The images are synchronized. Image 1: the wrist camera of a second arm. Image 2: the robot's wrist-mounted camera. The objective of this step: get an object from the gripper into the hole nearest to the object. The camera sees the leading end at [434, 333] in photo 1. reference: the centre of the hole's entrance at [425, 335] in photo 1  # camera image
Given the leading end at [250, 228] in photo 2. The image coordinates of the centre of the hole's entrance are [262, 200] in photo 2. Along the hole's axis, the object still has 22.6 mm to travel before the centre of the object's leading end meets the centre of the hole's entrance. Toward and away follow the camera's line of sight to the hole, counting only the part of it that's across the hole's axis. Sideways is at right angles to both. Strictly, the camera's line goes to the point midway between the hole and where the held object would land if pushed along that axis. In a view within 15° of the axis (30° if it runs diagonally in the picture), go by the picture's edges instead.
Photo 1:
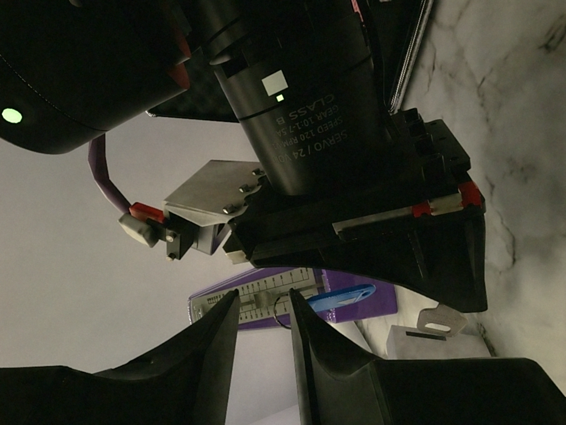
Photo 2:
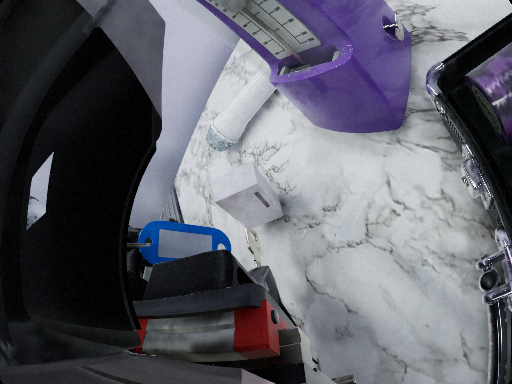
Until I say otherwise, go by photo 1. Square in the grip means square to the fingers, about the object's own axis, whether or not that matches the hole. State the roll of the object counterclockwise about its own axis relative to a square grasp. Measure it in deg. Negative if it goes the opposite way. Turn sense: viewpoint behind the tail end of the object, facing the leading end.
1

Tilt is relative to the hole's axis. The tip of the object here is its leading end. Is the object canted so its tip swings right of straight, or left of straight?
Left

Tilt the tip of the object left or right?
Right

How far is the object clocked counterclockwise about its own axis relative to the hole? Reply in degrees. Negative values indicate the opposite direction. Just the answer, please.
-3

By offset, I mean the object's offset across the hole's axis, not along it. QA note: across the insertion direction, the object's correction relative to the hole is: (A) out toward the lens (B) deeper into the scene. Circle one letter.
B
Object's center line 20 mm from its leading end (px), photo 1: [446, 312]
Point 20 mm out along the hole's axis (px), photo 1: [433, 317]
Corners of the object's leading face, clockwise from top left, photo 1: [416, 327], [452, 335], [453, 338], [416, 330]
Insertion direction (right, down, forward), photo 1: [0.03, 0.84, 0.55]
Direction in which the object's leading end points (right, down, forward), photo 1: [-0.04, 0.82, 0.57]
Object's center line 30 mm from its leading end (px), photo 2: [258, 266]
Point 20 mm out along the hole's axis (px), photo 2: [267, 221]
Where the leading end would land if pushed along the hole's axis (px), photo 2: [246, 204]
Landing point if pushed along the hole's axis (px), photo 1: [425, 353]

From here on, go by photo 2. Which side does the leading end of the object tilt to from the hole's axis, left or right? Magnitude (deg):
Left, 1°

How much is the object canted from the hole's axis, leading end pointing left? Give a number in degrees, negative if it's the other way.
1
